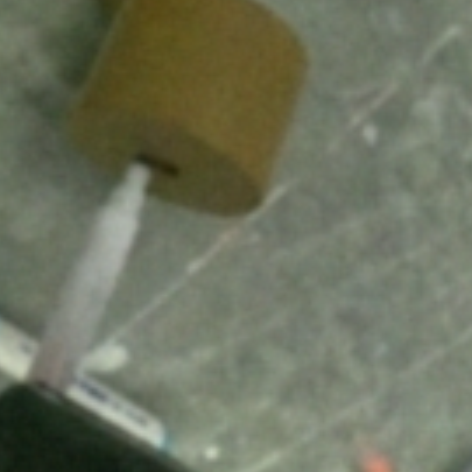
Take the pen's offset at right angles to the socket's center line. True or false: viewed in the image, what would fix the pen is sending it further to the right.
True
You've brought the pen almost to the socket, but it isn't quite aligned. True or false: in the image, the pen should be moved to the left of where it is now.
False
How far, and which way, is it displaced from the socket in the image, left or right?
4 mm left
